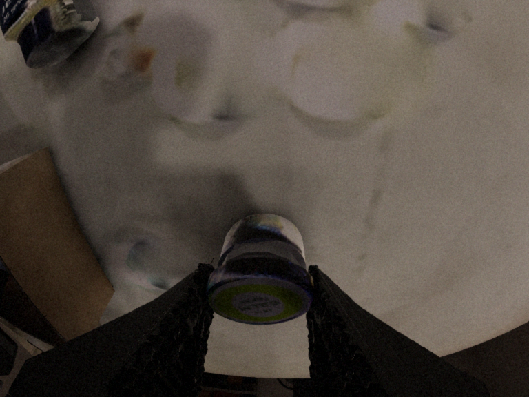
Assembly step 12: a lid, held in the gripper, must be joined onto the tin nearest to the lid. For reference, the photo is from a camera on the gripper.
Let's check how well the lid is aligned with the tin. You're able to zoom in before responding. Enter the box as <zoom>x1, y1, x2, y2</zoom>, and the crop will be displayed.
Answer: <zoom>190, 180, 370, 360</zoom>
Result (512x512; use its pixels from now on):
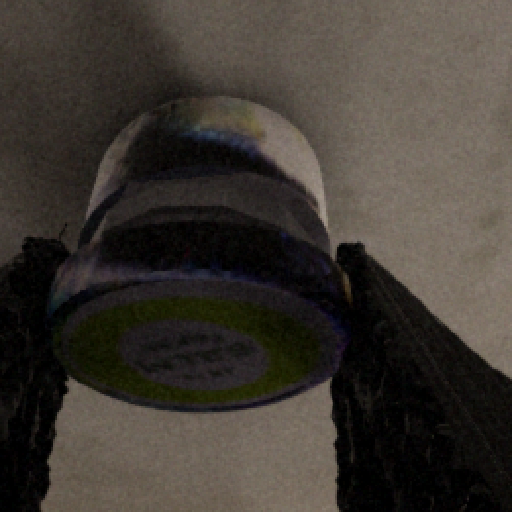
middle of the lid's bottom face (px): (198, 311)
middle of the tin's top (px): (200, 291)
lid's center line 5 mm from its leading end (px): (196, 344)
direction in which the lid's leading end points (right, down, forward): [0.02, -0.62, 0.79]
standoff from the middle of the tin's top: 8.7 mm
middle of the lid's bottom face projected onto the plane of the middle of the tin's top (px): (201, 265)
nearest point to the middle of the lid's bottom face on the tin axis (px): (197, 337)
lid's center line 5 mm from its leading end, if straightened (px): (196, 341)
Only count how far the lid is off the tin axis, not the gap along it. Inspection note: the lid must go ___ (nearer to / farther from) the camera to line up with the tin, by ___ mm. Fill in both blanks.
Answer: Farther from, 5.8 mm
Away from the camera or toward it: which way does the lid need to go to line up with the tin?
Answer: away
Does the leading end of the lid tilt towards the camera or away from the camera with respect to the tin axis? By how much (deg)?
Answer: towards, 9°
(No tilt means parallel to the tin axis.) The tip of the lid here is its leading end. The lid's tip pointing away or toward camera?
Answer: toward
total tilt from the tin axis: 9°
